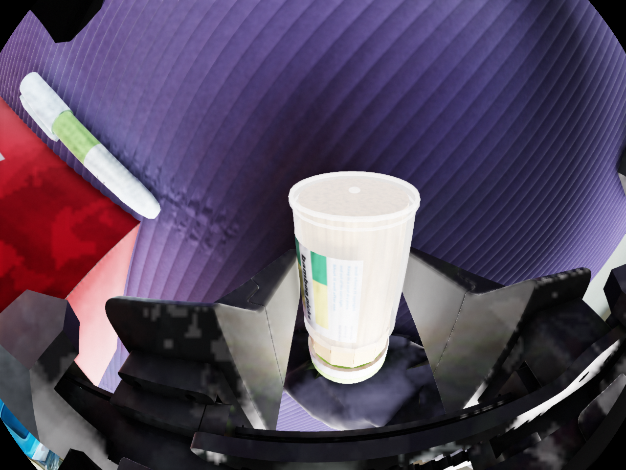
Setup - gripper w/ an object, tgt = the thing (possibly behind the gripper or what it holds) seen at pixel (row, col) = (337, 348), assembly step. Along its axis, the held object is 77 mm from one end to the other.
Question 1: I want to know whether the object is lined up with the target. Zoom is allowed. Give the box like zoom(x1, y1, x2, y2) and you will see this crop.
zoom(210, 140, 540, 470)
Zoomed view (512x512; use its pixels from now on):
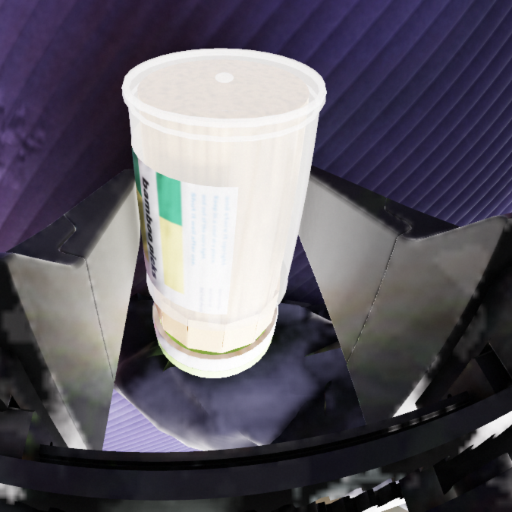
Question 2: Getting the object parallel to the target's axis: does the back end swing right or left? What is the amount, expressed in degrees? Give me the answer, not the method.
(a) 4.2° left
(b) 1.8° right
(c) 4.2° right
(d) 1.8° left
d
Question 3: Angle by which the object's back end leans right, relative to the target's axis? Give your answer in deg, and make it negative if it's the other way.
+1.8
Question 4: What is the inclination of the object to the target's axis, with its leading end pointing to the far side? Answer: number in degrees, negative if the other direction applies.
-0.3
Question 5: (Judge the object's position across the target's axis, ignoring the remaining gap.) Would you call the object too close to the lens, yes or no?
Yes
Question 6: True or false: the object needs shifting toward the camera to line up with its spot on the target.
False
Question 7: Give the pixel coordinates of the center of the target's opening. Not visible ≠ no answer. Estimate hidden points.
(215, 306)
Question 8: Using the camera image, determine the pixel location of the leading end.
(215, 302)
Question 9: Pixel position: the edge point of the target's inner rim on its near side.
(213, 355)
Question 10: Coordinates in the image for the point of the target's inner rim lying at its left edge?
(158, 305)
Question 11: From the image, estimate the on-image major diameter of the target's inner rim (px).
112 px
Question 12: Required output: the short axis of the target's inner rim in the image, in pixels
88 px
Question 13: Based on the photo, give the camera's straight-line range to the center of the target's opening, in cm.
14.2 cm
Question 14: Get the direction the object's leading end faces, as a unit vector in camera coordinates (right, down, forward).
[0.06, 0.87, 0.50]
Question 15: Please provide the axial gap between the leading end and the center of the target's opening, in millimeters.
9 mm
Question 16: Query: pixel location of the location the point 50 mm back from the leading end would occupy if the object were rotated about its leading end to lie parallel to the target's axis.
(215, 179)
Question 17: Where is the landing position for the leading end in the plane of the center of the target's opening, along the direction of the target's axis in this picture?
(215, 318)
